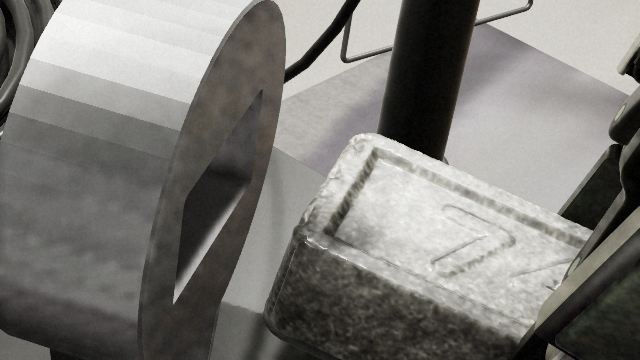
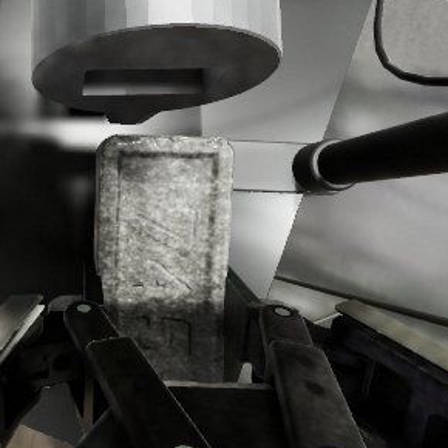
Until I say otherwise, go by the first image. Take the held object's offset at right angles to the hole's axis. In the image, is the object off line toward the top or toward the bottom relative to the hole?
Toward the bottom

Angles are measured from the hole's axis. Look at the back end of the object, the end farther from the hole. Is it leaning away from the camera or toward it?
Away

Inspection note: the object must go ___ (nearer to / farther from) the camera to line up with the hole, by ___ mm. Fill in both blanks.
Nearer to, 7.0 mm

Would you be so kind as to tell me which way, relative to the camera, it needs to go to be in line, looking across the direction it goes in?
Toward the camera

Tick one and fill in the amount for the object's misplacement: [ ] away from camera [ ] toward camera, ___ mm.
Away from camera, 7.0 mm

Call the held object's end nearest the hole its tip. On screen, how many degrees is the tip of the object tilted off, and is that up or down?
7°, up

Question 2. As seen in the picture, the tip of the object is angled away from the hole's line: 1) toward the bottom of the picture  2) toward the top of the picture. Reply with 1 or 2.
2

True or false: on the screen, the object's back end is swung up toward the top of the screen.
False
